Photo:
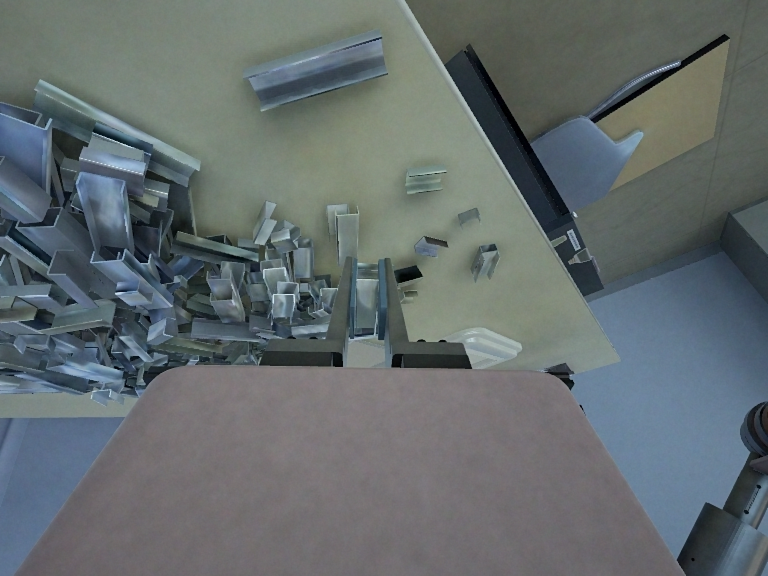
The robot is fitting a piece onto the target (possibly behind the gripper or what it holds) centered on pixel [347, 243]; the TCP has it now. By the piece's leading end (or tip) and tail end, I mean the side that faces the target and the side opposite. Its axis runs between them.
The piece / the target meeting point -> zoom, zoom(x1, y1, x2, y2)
zoom(280, 170, 440, 330)
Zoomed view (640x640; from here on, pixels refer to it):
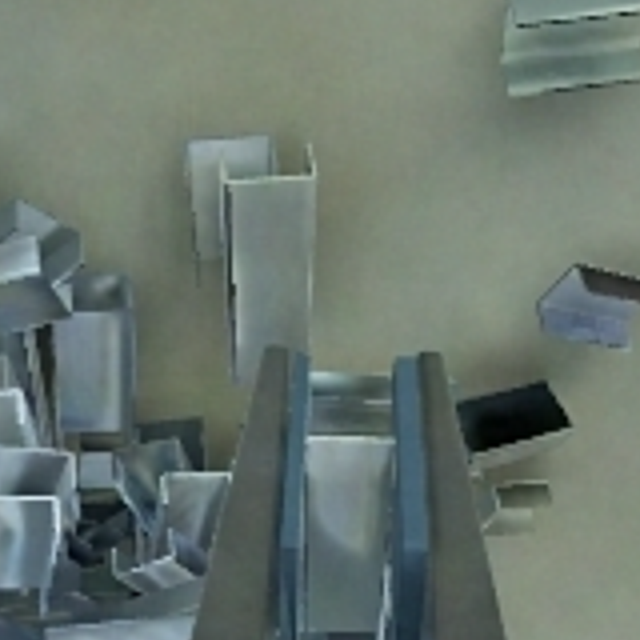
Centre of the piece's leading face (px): (346,542)
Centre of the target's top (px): (270,293)
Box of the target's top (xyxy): [221, 176, 318, 388]
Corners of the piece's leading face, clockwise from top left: (304,435), (399,438), (381,629), (303,627)
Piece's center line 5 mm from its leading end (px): (346,571)
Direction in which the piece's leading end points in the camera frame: [-0.01, -0.80, 0.60]
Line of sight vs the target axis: 52.9°
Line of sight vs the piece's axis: 56.4°
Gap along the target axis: 34.4 mm
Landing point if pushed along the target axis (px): (314,352)

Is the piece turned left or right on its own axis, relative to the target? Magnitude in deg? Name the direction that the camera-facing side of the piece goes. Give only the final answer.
Left, 0.7°

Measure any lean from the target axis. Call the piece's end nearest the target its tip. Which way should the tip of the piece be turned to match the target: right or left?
Left

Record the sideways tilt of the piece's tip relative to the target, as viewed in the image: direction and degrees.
Right, 9.2°

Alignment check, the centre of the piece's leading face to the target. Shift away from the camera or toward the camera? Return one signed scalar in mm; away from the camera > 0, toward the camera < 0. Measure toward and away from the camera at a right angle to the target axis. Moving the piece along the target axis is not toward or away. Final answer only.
-17.0

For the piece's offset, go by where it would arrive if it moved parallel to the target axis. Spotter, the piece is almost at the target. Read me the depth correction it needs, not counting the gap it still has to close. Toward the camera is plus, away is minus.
+17.0 mm

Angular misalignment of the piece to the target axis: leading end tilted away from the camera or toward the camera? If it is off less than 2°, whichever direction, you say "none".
Away
